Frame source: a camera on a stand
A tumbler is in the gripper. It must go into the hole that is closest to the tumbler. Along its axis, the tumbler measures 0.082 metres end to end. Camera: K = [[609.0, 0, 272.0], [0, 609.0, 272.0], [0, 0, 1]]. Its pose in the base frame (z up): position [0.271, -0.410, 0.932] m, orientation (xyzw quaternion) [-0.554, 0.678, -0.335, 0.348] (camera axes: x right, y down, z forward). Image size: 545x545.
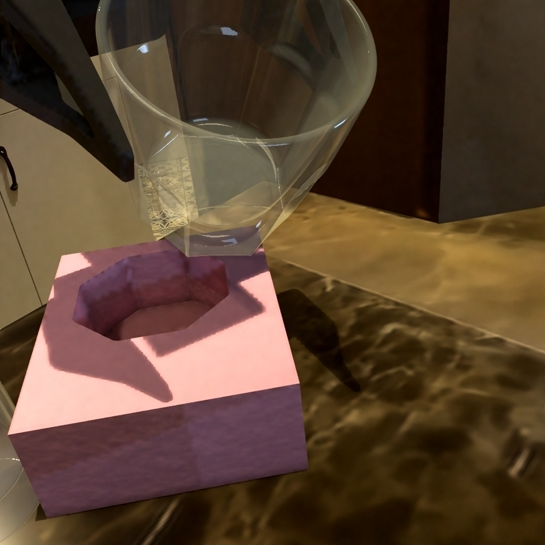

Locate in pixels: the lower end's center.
[212, 192]
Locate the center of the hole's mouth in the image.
[152, 289]
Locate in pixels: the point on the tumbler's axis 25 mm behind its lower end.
[219, 155]
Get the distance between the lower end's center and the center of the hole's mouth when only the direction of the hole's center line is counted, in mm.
50.7
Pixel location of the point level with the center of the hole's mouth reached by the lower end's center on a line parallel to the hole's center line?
[230, 297]
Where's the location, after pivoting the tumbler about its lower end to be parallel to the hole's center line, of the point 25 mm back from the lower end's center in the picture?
[202, 132]
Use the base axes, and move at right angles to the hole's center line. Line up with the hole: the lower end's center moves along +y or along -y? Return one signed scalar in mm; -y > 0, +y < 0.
-35.1
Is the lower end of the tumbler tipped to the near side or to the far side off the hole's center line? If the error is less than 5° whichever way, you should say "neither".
far side
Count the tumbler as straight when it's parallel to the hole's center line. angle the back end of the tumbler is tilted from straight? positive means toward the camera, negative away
+34°
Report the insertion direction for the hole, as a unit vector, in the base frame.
[0.00, 0.00, -1.00]
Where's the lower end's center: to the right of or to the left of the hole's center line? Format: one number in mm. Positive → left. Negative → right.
-33.6
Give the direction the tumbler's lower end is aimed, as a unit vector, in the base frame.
[0.55, 0.20, -0.81]
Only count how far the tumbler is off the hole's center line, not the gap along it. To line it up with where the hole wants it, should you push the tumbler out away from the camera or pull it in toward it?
Push out
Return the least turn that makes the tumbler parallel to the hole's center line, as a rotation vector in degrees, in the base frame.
[-12, 33, 0]
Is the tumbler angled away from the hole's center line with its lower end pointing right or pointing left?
left
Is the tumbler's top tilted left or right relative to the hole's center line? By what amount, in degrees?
9° right
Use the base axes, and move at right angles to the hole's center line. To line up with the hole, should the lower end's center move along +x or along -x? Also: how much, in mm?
16.7 mm +x
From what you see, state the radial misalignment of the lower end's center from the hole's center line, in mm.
38.9
